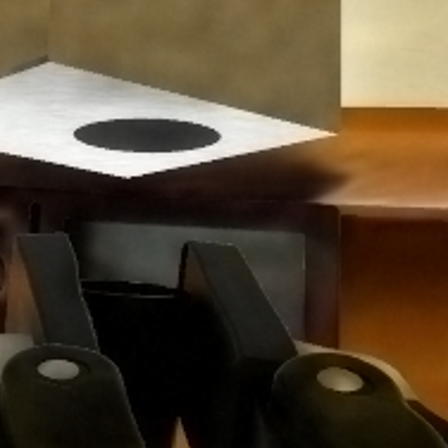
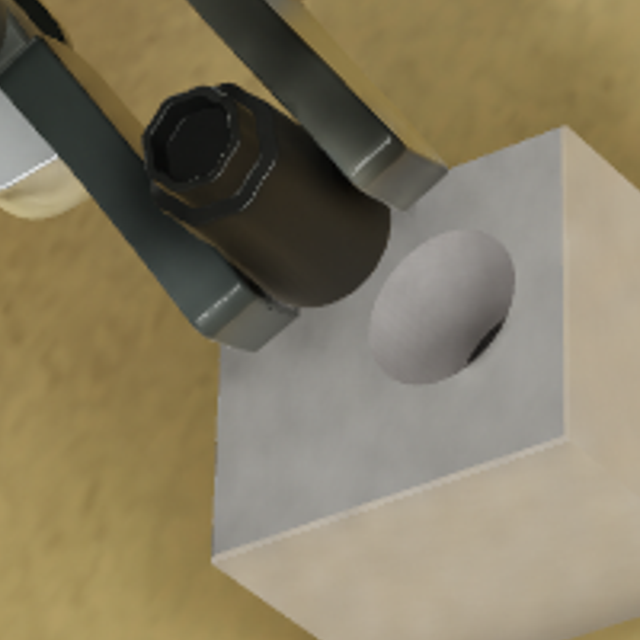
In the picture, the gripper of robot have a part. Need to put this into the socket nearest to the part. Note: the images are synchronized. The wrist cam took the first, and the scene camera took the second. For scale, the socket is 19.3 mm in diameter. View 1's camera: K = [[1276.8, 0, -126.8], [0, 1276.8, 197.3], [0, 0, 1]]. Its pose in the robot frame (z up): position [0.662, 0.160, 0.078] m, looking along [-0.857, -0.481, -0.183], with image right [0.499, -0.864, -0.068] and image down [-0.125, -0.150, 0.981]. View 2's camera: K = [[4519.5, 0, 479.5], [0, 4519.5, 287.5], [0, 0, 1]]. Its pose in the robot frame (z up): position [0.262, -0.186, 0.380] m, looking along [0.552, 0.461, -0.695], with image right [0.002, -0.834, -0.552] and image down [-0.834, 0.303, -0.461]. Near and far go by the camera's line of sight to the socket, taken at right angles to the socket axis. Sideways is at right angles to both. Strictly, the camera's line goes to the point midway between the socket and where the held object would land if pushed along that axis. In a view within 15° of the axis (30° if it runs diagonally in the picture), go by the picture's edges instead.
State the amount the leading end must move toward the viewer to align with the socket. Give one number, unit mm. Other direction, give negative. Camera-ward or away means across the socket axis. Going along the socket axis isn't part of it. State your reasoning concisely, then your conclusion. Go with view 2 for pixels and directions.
View 2: leading end at [321, 234], socket at [441, 306]
View 1: leading end at [125, 287], socket at [146, 136]
Let g be the gap along the axis, d the offset away from view 2's camera, and s the offset downward in view 2
s ≈ 2.2 mm
In view 2 it looks 14.8 mm out along the axis: 0.72 g + 0.69 d = 14.8
In view 1 it looks 19.9 mm out along the axis: 0.97 g - 0.24 d = 19.9
Solving: g = 20.5 mm, d = 0.0 mm
Final answer: 0.0
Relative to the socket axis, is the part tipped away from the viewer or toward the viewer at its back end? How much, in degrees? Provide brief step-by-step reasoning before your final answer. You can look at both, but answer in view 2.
Leading end at [321, 234]
20 mm back along its center line: [232, 169]
If it were straight, that would be at [209, 143]
The difference has a component of 29.7 px toward the viewer
At about 6.29 px/mm, that's 29.7 / 6.29 = 4.7 mm
Its back end leans asin(4.7 / 20) = 14° that way, so its leading end points away from the viewer
Final answer: 14 degrees toward
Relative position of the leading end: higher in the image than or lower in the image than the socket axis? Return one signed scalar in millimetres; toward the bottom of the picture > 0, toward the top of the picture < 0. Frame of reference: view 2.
2.2
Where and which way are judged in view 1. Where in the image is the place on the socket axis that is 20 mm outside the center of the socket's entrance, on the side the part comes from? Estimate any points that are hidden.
[141, 284]
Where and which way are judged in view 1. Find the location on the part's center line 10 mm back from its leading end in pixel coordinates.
[120, 363]
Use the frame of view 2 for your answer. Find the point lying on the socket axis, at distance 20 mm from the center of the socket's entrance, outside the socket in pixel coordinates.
[336, 220]
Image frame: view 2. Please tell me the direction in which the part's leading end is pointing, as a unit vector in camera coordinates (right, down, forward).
[0.43, 0.32, 0.84]
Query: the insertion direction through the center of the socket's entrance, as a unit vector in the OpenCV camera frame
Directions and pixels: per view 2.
[0.55, 0.46, 0.69]
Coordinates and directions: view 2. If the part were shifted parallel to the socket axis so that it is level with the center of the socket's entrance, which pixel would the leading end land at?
[428, 321]
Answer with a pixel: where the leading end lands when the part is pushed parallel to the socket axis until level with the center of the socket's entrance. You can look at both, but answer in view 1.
[129, 135]
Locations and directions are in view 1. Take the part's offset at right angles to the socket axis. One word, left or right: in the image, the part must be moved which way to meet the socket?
right
